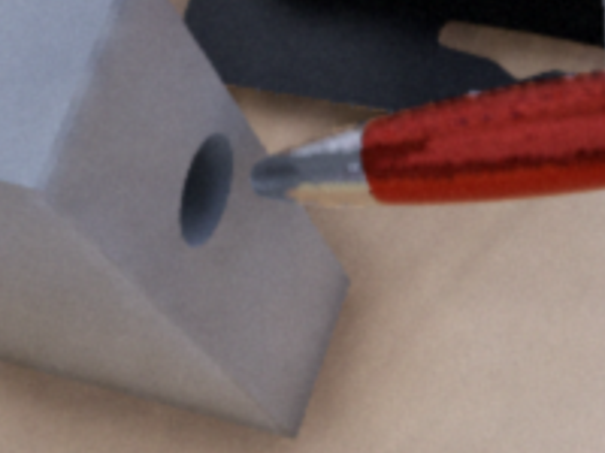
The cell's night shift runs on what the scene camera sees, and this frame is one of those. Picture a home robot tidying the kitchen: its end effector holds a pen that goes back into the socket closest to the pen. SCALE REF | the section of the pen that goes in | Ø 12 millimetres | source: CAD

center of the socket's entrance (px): [207, 190]
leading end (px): [256, 180]
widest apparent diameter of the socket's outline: 118 px
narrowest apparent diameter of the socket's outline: 46 px
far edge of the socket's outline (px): [229, 195]
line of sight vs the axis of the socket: 68°
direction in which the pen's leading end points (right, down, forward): [-0.96, 0.13, 0.24]
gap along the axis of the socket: 3.0 mm
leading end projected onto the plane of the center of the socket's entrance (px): [231, 174]
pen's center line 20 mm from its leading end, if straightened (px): [422, 221]
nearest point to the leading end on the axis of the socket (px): [232, 196]
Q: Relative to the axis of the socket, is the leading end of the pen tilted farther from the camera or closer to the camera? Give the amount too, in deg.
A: 7° farther
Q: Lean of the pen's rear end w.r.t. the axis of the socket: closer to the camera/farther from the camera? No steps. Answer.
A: closer
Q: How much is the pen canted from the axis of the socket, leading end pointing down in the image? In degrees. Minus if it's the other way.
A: +20
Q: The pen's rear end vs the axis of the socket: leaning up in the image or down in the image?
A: up
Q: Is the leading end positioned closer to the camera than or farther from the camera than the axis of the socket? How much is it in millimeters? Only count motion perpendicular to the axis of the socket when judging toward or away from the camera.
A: 5.8 mm farther
